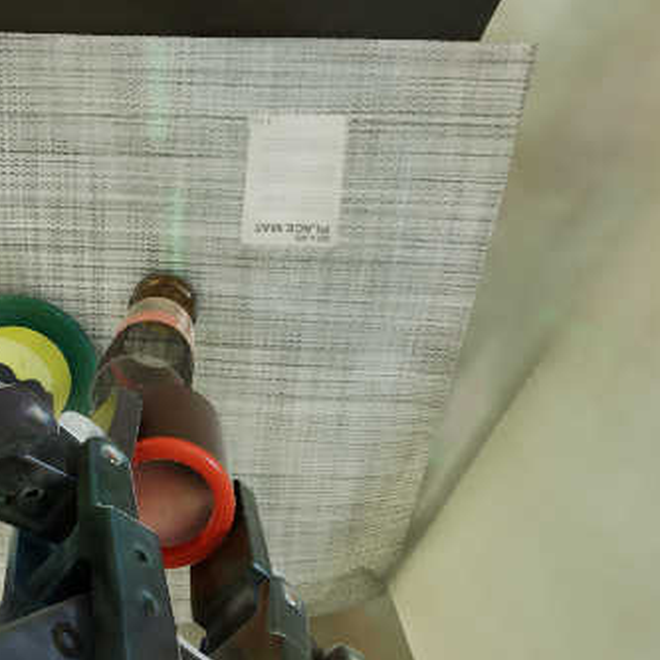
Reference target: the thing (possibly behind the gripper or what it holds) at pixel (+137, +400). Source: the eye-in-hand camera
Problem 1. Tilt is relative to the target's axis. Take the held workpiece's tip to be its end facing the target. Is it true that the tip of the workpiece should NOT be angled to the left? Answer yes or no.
yes

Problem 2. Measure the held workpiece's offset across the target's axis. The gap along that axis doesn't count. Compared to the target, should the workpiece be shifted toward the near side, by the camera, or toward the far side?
Toward the near side, 7 mm.

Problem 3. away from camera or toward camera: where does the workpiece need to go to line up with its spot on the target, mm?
toward camera, 7 mm

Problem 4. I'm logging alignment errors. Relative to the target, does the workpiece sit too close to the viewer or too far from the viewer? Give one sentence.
It sits too far from the viewer.

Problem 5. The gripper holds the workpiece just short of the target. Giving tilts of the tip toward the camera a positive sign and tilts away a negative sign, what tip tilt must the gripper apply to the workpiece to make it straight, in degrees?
+2°

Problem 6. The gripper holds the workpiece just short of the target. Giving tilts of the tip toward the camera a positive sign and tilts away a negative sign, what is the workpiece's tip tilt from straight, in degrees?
-2°

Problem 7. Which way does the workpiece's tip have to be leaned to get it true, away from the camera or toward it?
Toward

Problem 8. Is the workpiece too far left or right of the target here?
right

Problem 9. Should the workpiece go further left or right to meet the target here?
left
